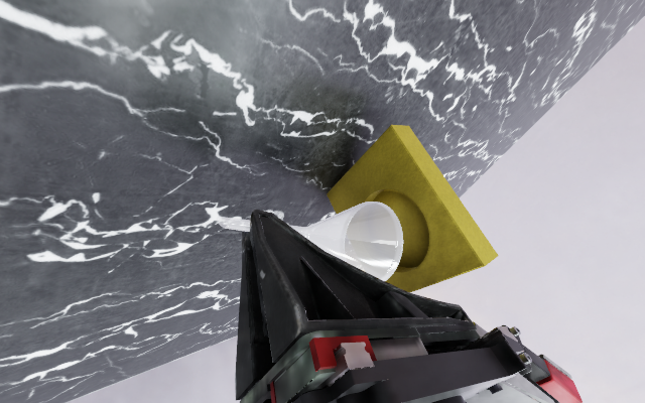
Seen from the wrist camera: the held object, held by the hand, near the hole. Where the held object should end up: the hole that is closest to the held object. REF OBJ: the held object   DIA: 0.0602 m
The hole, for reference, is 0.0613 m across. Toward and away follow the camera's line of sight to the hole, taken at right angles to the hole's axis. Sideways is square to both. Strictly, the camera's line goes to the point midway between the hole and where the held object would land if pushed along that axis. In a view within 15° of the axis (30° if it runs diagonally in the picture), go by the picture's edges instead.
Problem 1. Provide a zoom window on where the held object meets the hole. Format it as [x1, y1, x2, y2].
[110, 53, 460, 403]
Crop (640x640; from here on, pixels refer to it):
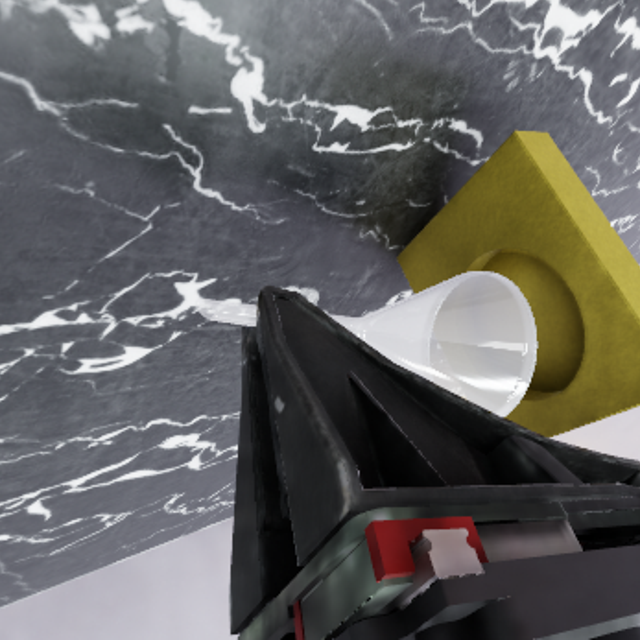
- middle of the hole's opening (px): (511, 325)
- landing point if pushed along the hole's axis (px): (494, 339)
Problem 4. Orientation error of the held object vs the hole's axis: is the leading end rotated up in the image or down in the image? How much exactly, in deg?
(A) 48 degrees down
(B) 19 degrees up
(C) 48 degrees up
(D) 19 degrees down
D
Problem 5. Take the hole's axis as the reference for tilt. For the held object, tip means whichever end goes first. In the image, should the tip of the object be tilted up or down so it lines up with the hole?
up
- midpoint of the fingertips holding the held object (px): (298, 309)
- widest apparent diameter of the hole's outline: 158 px
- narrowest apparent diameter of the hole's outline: 122 px
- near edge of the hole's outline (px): (576, 301)
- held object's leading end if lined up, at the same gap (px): (493, 331)
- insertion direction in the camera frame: [0.77, -0.14, 0.62]
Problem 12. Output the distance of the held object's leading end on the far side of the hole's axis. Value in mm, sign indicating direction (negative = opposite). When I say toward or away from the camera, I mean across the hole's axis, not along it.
11.5
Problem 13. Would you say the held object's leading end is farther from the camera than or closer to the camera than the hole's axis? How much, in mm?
farther, 11.5 mm
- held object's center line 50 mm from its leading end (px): (371, 331)
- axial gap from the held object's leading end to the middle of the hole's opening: 11.4 mm
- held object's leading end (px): (476, 346)
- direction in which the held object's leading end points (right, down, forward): [0.82, 0.18, 0.54]
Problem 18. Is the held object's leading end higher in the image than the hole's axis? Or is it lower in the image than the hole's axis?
lower
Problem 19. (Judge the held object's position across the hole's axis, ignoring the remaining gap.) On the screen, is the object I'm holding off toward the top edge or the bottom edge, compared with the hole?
bottom
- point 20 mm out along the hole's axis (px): (478, 336)
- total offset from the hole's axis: 11.9 mm
